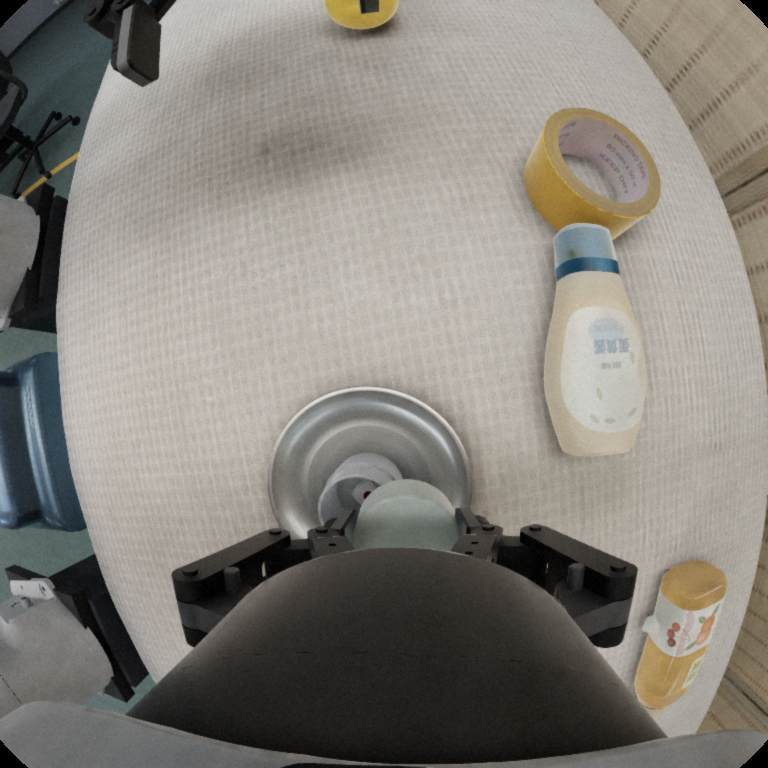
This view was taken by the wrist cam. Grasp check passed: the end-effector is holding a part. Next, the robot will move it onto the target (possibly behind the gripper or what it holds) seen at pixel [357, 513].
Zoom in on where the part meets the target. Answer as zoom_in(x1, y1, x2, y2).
zoom_in(280, 360, 600, 680)
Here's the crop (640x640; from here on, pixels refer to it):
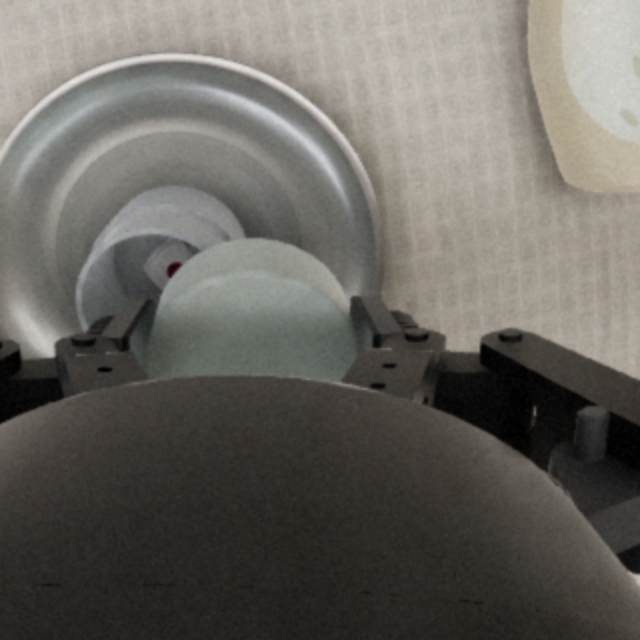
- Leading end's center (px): [253, 326]
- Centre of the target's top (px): [155, 306]
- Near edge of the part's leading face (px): [275, 239]
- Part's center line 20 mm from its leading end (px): [252, 364]
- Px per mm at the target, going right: 3.7
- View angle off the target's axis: 22°
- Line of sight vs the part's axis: 28°
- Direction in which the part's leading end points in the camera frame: [0.06, -0.10, 0.99]
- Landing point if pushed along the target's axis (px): [253, 321]

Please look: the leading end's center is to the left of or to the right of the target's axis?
Right

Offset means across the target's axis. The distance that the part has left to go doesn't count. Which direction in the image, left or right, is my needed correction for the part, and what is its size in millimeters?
Left, 26.9 mm

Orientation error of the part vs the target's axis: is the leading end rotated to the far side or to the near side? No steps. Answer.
Near side
